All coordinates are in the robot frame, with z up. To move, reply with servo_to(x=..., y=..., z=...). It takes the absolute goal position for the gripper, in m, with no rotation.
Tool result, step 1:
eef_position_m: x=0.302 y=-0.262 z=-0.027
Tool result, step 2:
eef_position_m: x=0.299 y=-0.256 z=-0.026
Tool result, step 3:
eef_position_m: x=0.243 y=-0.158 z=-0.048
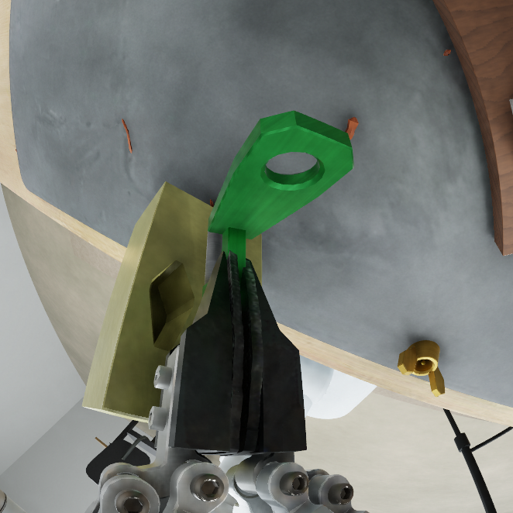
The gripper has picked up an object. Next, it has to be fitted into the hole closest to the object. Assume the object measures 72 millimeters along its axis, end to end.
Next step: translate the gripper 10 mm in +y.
servo_to(x=0.243, y=-0.148, z=-0.048)

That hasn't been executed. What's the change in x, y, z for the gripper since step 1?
x=-0.059 y=0.104 z=-0.021
